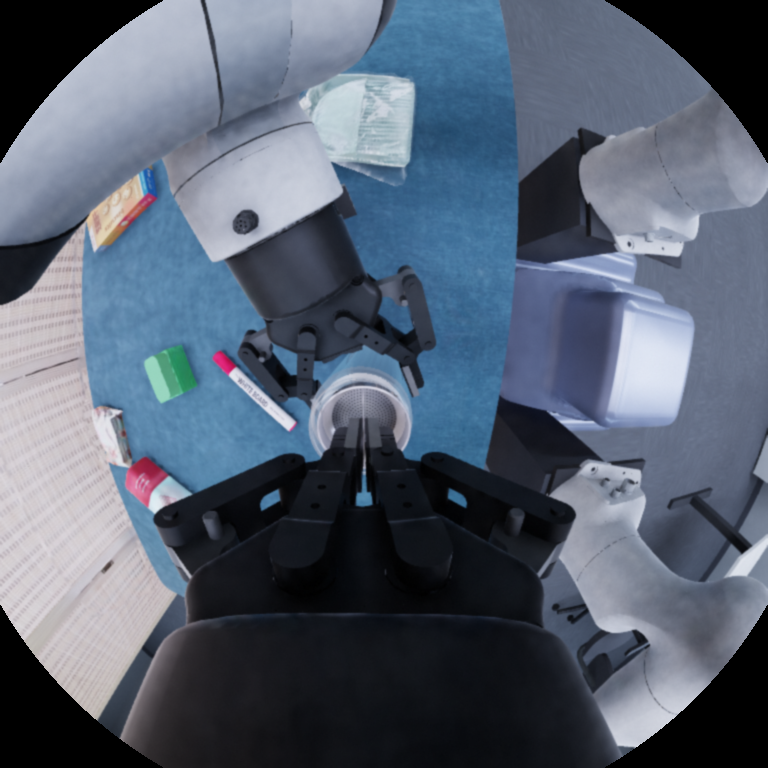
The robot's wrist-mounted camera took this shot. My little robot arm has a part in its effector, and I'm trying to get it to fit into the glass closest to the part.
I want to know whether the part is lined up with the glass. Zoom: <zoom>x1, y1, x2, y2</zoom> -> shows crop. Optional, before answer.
<zoom>270, 250, 510, 490</zoom>
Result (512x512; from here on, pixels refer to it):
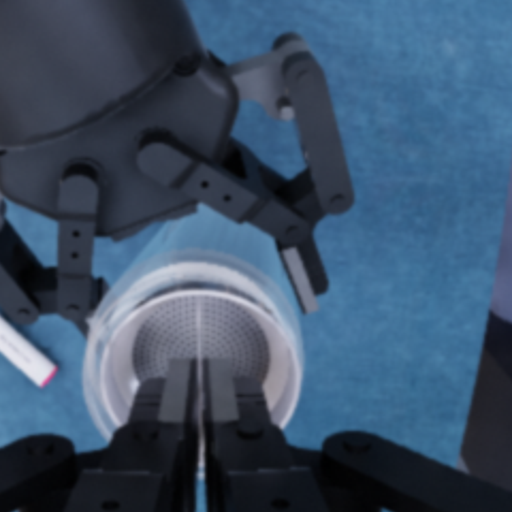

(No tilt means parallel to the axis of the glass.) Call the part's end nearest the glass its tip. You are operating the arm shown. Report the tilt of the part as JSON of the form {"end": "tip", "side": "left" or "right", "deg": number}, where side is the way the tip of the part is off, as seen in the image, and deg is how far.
{"end": "tip", "side": "left", "deg": 5.4}

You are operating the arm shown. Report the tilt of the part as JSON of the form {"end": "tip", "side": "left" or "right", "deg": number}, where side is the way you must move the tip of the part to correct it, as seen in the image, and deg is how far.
{"end": "tip", "side": "right", "deg": 5.4}

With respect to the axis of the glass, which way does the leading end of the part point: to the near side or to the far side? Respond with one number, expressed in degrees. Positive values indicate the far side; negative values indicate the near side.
-2.7

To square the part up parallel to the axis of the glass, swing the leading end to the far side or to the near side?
far side

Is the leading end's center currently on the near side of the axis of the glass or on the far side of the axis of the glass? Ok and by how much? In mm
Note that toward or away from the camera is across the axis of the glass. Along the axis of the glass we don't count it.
near side, 13 mm

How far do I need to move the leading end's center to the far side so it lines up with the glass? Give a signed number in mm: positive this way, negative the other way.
13

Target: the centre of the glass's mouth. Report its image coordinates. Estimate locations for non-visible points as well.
(185, 391)

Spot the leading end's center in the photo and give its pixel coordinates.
(200, 359)

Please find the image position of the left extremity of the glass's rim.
(92, 364)

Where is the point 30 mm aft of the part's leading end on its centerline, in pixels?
(198, 416)

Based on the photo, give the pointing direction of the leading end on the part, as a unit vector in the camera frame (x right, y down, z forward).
[-0.04, -0.34, 0.94]

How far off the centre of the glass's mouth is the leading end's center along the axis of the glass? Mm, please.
6 mm

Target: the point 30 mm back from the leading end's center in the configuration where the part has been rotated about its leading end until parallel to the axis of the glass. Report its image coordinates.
(188, 408)

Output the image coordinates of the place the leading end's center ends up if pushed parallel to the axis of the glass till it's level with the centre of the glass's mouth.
(203, 351)
